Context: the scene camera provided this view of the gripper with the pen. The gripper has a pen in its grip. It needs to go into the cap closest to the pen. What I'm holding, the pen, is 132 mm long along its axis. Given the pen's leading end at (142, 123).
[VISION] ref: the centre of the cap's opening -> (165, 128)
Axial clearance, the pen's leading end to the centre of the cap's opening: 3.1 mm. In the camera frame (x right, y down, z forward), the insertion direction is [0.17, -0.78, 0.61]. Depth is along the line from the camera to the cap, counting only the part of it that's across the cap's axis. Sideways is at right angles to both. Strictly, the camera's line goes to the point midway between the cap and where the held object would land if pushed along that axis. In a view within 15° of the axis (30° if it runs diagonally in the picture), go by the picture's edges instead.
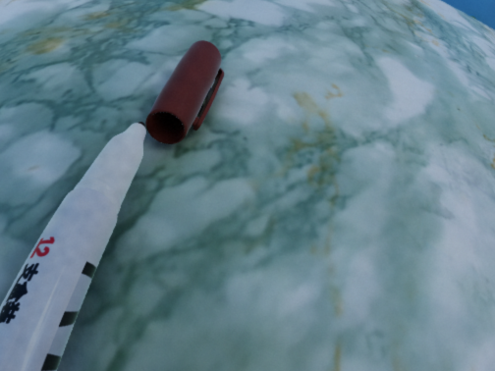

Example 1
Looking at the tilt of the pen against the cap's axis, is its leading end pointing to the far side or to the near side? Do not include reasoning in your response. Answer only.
far side
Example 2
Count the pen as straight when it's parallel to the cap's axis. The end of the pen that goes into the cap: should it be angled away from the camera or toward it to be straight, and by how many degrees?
Toward the camera, 10°
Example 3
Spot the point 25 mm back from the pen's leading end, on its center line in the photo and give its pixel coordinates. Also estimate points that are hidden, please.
(105, 184)
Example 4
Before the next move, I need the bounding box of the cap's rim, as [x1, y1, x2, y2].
[148, 112, 183, 142]
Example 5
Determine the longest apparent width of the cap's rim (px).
38 px
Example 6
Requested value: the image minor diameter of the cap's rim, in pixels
29 px
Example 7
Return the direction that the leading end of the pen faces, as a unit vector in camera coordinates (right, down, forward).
[0.08, -0.68, 0.73]
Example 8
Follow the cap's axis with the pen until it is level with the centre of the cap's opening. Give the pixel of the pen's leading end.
(146, 116)
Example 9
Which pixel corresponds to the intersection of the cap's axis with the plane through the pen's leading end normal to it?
(161, 135)
